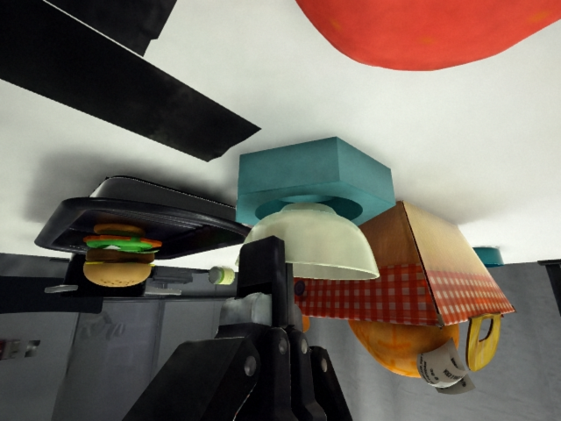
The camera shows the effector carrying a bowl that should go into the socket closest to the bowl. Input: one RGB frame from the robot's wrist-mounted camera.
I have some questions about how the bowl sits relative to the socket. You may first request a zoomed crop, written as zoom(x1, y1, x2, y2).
zoom(160, 70, 450, 360)
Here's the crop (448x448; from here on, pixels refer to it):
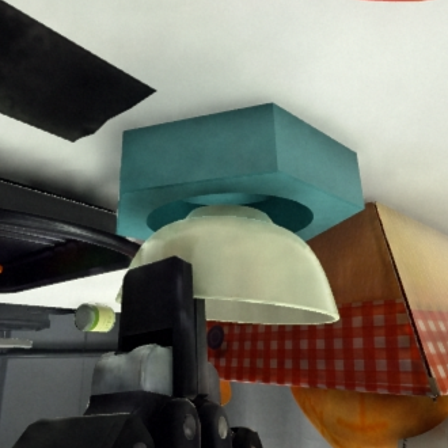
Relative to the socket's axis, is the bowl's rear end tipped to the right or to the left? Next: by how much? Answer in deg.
Left, 5°
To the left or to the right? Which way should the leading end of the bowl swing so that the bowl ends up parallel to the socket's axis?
Left
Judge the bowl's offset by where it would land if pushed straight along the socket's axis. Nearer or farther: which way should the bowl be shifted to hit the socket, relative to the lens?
Farther
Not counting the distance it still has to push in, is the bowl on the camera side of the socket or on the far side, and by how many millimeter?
On the camera side, 21.4 mm.
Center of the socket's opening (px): [228, 223]
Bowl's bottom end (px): [229, 218]
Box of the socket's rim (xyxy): [146, 193, 313, 244]
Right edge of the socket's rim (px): [312, 221]
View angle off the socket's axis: 73°
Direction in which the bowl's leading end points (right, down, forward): [0.09, -0.95, 0.31]
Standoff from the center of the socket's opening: 4.4 mm
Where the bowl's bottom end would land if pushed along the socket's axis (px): [228, 208]
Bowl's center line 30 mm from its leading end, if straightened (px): [231, 292]
